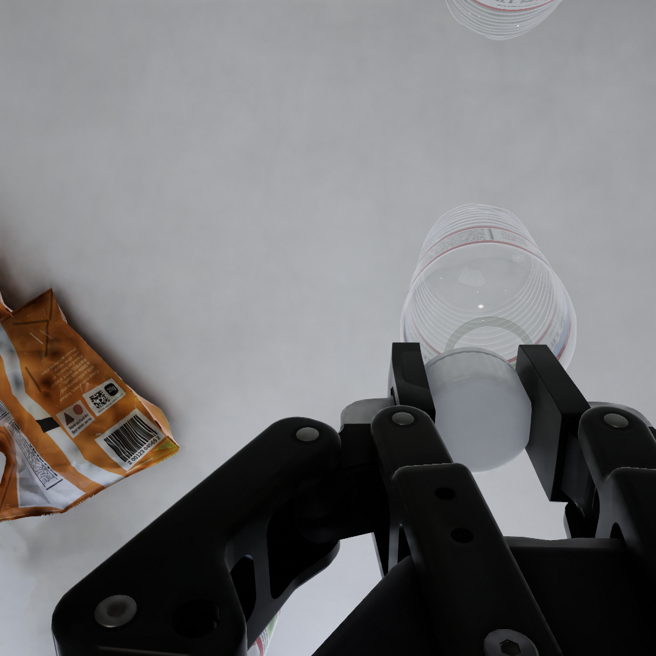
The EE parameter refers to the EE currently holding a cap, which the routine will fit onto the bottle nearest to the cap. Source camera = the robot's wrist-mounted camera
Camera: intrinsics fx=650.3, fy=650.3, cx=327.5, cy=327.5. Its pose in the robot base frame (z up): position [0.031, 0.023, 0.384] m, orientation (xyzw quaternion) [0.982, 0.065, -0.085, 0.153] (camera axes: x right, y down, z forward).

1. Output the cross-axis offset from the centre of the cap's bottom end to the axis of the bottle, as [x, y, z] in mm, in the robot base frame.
[9.1, -5.6, 0.0]
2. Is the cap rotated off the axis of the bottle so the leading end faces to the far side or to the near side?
near side
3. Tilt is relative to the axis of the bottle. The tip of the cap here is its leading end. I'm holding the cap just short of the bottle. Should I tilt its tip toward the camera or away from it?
Away from the camera.
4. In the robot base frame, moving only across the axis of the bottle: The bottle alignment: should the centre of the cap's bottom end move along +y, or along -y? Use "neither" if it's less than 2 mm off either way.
-y
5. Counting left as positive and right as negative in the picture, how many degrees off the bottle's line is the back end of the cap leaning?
-8.2°
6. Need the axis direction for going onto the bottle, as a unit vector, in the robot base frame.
[0.00, 0.00, -1.00]
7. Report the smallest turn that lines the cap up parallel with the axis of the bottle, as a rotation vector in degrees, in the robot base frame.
[-4, -9, 0]
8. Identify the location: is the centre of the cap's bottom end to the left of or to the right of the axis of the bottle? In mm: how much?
left, 7 mm
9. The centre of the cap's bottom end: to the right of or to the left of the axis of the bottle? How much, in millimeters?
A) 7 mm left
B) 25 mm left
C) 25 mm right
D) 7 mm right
A
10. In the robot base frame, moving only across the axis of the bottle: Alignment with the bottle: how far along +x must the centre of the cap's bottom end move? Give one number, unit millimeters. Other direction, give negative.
9
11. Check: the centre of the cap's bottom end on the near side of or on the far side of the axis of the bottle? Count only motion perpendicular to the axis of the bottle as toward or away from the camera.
near side
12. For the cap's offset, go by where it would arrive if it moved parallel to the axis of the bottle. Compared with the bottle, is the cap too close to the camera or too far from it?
Too close
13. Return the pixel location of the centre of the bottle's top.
(489, 361)
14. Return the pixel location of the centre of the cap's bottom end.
(465, 396)
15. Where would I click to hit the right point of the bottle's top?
(537, 358)
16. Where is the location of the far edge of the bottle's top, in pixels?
(492, 404)
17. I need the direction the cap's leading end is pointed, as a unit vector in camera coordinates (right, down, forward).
[0.03, -0.37, 0.93]
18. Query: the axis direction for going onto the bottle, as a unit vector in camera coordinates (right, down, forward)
[0.19, -0.29, 0.94]
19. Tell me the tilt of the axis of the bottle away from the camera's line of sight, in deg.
20.0°
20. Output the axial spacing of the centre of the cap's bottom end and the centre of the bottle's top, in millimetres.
46 mm
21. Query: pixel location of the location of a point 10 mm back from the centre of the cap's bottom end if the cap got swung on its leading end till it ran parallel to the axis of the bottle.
(465, 413)
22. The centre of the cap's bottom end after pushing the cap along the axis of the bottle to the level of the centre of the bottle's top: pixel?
(463, 341)
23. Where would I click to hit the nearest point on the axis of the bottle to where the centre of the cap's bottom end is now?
(497, 422)
